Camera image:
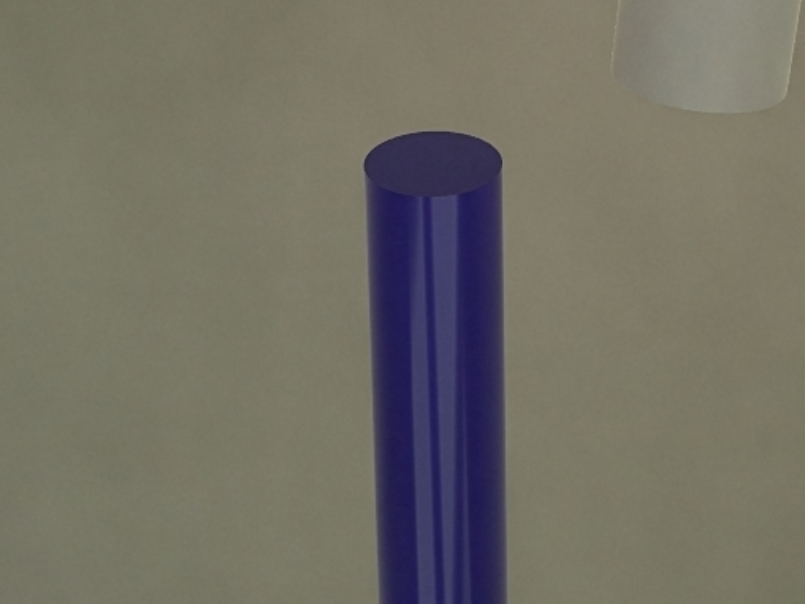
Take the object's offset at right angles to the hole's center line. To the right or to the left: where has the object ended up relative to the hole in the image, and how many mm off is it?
To the left, 11.3 mm

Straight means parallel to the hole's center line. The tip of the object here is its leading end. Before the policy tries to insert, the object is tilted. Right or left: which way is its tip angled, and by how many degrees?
Left, 5 degrees

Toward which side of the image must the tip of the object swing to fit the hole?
Right

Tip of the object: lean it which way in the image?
Right

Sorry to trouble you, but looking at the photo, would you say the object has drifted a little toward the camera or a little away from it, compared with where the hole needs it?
toward

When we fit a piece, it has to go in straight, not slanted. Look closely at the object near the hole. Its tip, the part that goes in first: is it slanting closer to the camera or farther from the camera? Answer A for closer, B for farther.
A

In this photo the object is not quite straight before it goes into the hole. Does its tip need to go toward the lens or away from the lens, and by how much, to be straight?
Away from the lens, 4°

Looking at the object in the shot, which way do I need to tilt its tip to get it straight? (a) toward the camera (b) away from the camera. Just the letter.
b
